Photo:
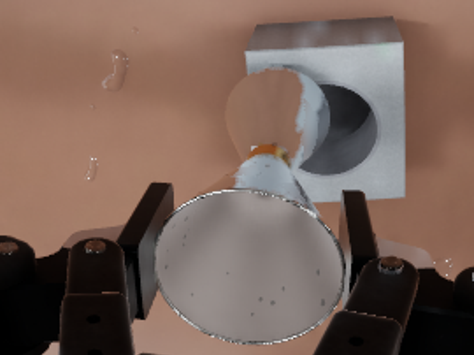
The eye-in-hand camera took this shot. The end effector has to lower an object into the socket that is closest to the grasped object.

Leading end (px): [277, 117]
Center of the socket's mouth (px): [326, 131]
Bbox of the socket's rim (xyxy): [275, 84, 377, 175]
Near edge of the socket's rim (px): [332, 84]
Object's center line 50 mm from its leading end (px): [268, 165]
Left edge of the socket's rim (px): [275, 126]
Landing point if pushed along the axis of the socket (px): [279, 108]
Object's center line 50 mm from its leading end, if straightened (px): [265, 177]
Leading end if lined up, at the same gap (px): [326, 141]

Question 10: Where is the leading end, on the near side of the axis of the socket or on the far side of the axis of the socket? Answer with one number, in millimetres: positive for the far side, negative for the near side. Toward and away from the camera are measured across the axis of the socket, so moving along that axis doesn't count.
-9

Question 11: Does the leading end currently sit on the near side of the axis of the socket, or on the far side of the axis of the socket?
Near side

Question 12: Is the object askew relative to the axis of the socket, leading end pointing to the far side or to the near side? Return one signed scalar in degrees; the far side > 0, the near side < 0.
5

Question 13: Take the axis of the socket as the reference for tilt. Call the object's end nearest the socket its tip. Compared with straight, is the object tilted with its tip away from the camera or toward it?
It's tilted with its tip away from the camera.
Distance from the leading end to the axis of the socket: 24 mm
